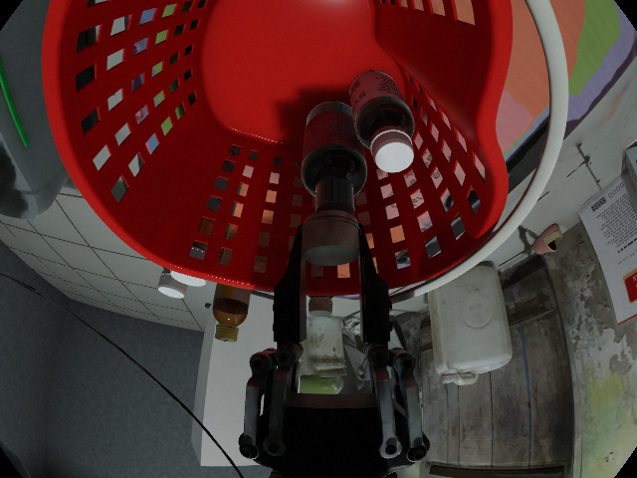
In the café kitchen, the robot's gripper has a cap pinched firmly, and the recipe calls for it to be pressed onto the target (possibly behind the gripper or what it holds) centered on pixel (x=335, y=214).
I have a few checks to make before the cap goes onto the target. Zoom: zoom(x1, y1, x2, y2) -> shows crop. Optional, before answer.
zoom(270, 180, 370, 280)
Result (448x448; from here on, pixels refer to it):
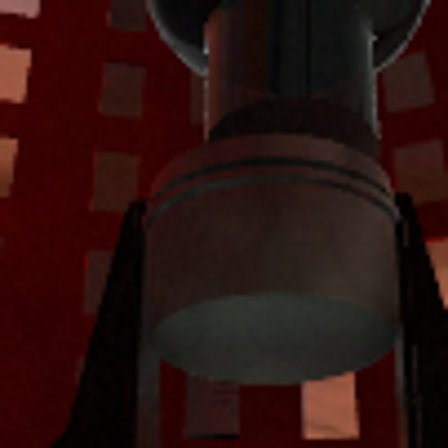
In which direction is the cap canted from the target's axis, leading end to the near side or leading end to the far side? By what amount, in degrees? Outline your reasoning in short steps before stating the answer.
If it were straight, the cap would be seen about 53° from end-on
It's seen about 61° from end-on
Its back end leans 61 - 53 = 8° to the far side, so its leading end points to the near side
So: near side, 8°
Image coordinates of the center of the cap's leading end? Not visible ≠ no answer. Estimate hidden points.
(271,194)
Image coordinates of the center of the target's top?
(291,155)
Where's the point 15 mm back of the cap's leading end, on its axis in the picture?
(273,312)
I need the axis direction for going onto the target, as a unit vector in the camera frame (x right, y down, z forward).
[0.02, -0.84, 0.55]
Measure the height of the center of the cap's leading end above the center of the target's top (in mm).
7.0 mm
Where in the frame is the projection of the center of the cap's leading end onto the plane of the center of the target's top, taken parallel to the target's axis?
(271,148)
